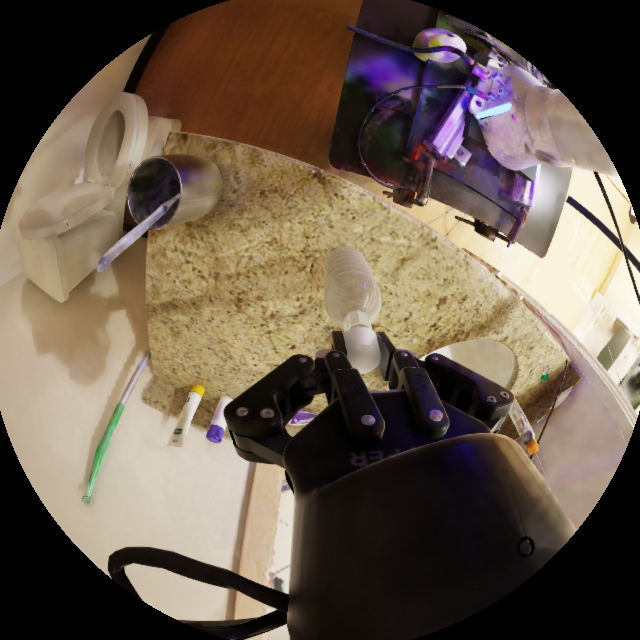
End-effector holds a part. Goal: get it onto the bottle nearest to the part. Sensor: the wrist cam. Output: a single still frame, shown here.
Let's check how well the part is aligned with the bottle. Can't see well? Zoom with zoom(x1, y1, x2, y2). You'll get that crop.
zoom(290, 280, 390, 380)
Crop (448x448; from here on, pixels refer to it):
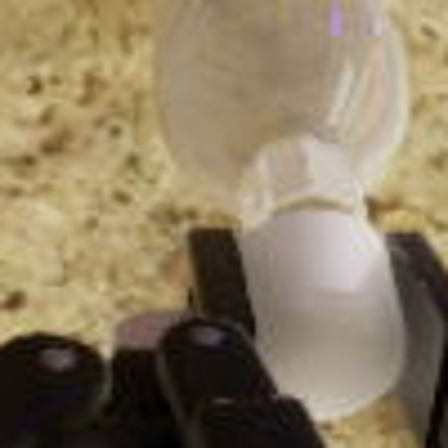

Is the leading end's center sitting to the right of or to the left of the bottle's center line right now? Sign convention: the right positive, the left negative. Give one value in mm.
-1.7

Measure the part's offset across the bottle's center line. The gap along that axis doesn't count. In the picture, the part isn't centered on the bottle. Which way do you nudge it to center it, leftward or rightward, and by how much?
Rightward, 1.7 mm

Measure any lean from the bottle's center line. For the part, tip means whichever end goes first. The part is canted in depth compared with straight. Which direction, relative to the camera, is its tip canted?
Toward the camera

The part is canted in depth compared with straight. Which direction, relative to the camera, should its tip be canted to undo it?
Away from the camera

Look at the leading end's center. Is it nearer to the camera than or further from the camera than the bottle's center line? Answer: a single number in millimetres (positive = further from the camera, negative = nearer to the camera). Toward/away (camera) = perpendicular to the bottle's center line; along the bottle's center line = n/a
-4.6
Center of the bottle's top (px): [310, 241]
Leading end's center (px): [305, 272]
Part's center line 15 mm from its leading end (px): [317, 340]
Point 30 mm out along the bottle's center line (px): [330, 355]
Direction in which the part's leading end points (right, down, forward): [-0.01, -0.64, 0.76]
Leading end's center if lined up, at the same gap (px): [319, 290]
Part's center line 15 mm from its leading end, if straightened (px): [315, 332]
